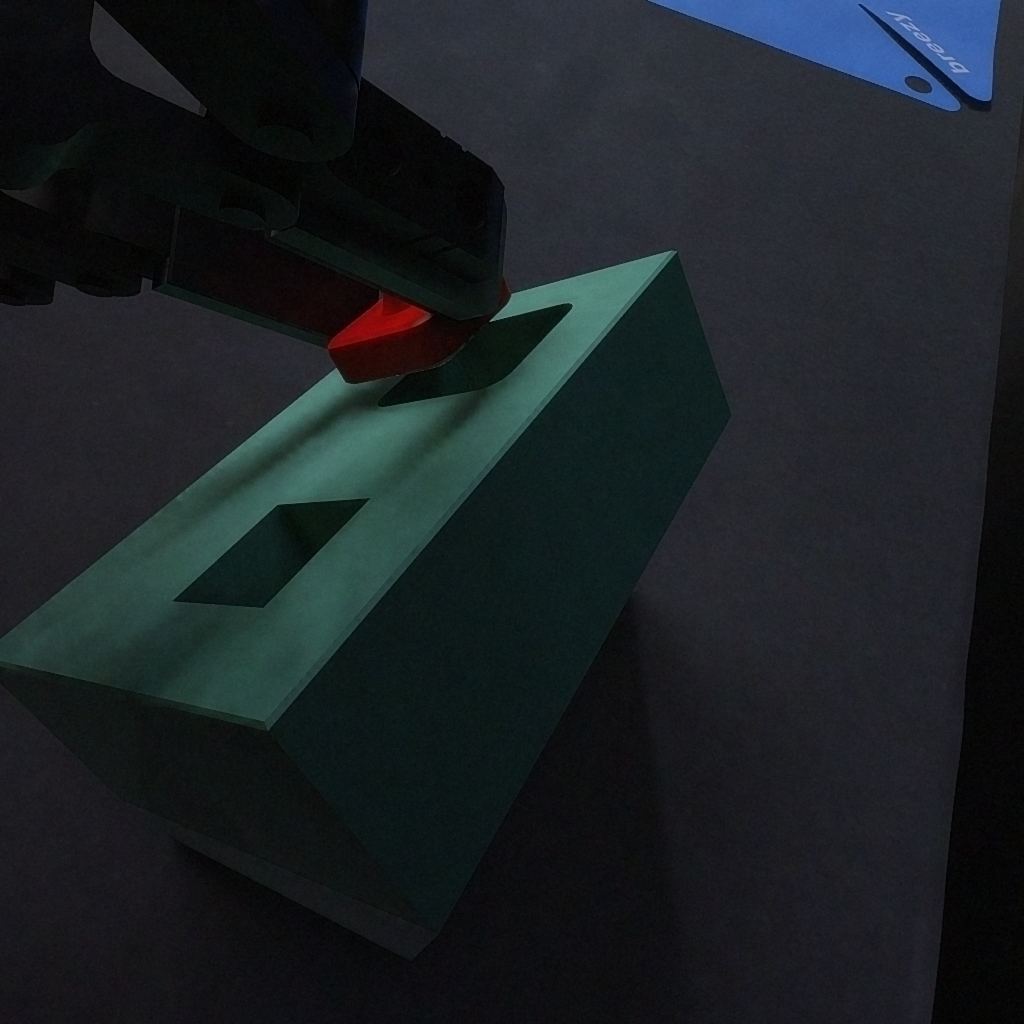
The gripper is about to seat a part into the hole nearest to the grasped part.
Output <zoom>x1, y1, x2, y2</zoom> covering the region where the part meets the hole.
<zoom>210, 200, 630, 620</zoom>
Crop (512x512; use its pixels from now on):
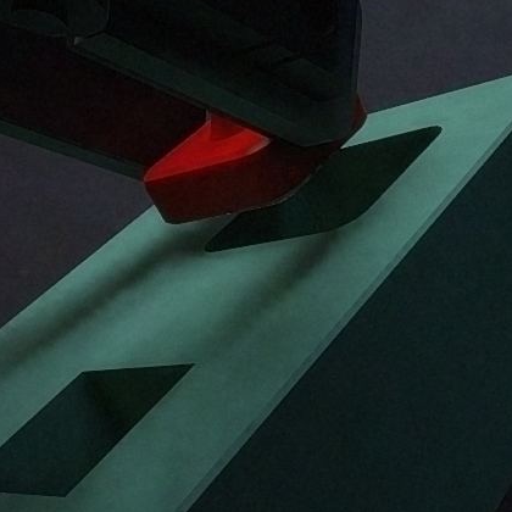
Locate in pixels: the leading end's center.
(268, 173)
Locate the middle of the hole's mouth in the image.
(322, 188)
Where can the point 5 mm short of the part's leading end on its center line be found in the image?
(252, 141)
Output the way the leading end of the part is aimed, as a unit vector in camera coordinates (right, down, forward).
[0.41, 0.78, 0.47]
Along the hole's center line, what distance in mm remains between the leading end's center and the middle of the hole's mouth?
5 mm
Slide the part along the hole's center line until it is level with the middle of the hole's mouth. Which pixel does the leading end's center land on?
(282, 200)
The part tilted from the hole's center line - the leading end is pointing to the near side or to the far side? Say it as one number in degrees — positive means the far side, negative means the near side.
0.9
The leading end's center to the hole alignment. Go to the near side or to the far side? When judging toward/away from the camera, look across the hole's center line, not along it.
near side
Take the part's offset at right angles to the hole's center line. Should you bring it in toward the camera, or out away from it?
In toward the camera
